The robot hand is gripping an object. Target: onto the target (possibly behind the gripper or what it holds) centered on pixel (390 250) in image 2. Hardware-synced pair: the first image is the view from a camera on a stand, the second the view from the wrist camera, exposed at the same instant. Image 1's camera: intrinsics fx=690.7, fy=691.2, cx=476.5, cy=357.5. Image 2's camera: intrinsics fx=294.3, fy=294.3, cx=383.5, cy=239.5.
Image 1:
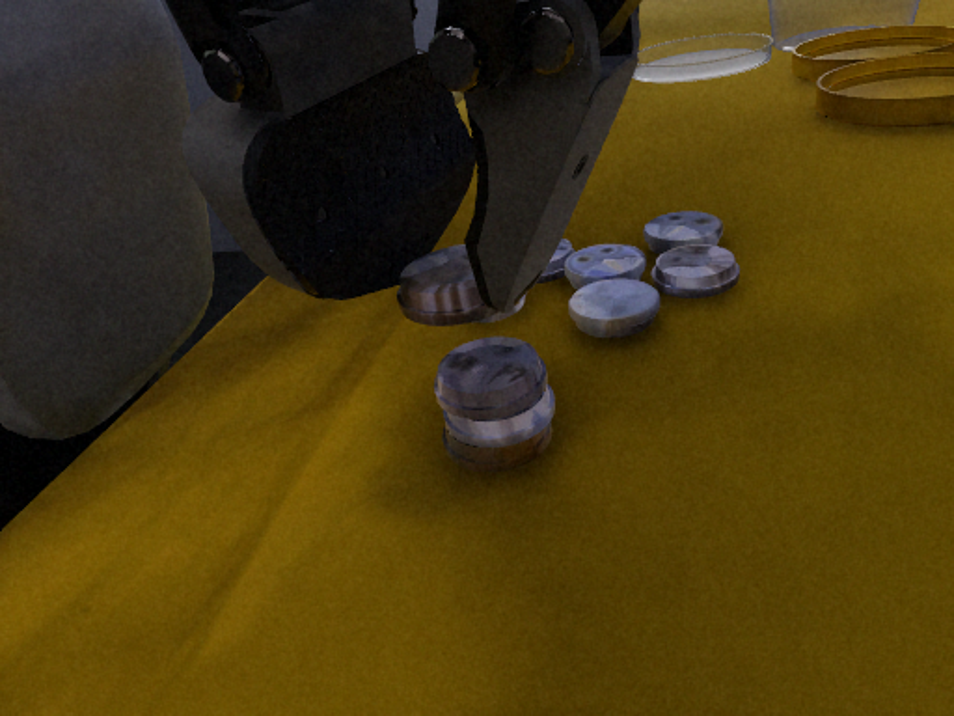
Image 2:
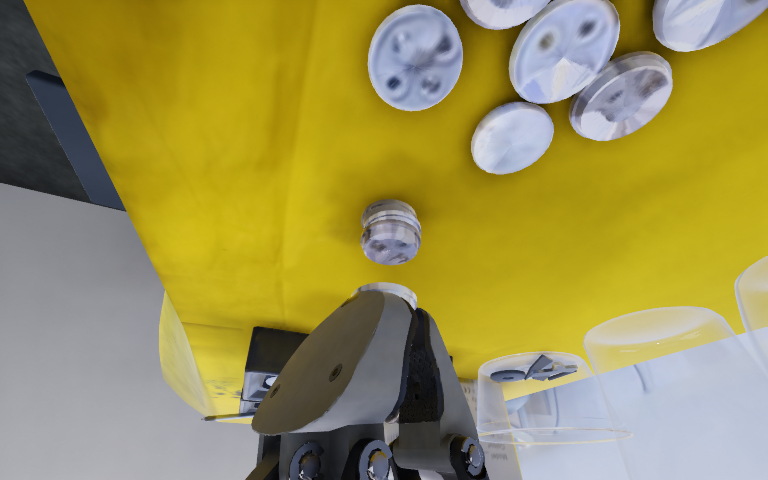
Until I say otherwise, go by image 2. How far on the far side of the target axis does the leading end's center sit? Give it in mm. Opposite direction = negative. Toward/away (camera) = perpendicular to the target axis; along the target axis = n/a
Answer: 5
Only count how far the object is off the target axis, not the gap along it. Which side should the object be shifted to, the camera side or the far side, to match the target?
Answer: The camera side, 5 mm.
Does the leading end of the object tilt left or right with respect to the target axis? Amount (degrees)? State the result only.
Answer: right, 1 deg
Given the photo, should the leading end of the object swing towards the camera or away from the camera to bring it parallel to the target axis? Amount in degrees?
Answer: towards, 1 deg
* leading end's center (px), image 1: (462, 295)
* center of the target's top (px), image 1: (486, 363)
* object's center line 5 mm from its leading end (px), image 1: (457, 273)
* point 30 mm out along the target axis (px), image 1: (462, 239)
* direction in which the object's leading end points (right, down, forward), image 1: [0.18, 0.84, 0.51]
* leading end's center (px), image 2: (383, 298)
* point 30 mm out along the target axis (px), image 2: (390, 317)
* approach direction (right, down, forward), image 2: [0.02, -0.78, 0.62]
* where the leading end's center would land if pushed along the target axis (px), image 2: (384, 256)
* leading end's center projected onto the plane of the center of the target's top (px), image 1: (478, 376)
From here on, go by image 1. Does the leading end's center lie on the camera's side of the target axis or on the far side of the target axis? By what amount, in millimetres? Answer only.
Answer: camera's side, 5 mm
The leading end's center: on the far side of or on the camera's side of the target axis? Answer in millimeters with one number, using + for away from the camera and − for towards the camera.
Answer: -5
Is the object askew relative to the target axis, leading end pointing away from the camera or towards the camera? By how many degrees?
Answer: towards, 1 deg
